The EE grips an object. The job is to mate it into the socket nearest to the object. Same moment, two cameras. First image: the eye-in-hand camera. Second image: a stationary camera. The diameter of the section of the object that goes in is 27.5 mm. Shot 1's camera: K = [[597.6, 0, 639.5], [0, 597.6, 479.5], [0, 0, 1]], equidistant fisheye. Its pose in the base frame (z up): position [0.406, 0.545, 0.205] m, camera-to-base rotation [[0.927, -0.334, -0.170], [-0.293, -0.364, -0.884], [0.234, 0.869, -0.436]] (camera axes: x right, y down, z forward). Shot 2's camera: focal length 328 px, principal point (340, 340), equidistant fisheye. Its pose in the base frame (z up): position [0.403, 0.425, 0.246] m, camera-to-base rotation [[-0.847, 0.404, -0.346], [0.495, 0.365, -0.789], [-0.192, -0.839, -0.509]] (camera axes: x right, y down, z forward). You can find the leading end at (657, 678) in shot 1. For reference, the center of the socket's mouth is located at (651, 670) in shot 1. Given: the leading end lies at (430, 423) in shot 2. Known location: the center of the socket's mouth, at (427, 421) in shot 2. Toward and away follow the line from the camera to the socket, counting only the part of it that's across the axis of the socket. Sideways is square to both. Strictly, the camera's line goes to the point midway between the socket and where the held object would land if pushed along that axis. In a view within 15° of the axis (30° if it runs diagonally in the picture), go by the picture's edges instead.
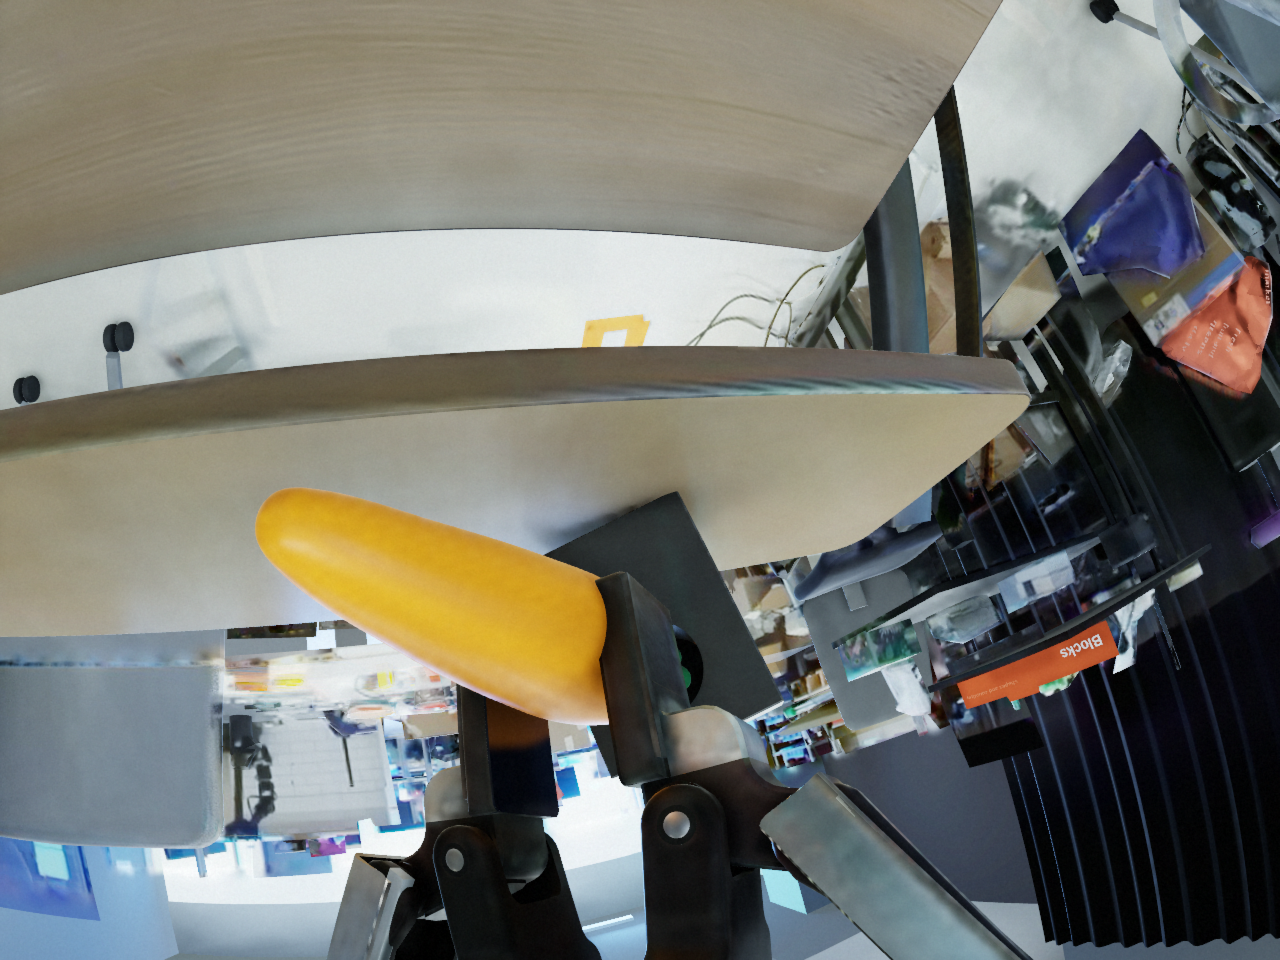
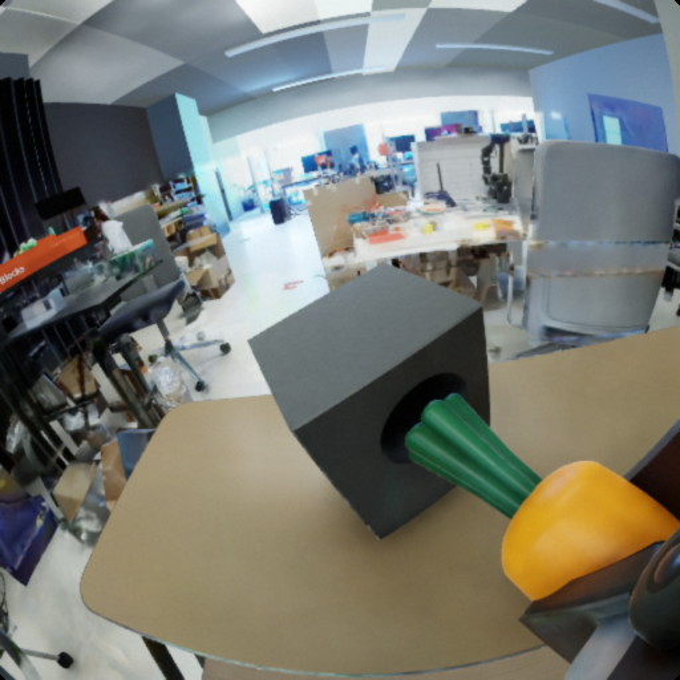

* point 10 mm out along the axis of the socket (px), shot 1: (644, 667)
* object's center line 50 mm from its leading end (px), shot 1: (581, 651)
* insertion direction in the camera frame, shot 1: [0.21, 0.39, 0.89]
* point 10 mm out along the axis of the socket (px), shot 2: (451, 443)
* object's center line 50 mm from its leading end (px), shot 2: (590, 549)
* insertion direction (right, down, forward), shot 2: [-0.42, -0.40, 0.81]
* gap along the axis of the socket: 3 mm
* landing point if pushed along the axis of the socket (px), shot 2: (422, 416)
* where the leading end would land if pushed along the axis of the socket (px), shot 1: (659, 679)

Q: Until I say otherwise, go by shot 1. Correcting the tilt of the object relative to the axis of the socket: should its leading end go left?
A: yes

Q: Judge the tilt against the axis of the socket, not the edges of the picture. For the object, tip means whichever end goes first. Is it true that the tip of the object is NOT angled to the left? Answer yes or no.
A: yes

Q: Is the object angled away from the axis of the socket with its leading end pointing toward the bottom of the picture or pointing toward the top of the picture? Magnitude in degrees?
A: down, 2.0°

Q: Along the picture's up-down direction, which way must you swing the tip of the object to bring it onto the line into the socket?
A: Upward

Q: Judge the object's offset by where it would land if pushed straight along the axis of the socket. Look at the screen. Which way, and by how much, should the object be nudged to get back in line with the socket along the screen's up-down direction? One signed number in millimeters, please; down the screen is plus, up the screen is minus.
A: -2 mm
